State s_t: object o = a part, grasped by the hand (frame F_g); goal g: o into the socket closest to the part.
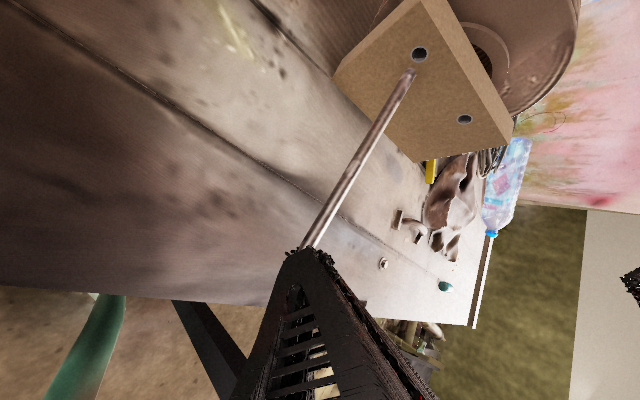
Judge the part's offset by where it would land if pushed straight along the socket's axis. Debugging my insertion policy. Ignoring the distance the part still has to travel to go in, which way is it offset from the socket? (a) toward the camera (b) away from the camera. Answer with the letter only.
a
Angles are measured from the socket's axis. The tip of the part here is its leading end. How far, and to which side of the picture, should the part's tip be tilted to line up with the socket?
7° to the left
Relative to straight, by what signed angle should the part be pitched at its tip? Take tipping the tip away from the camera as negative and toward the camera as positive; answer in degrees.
-3°
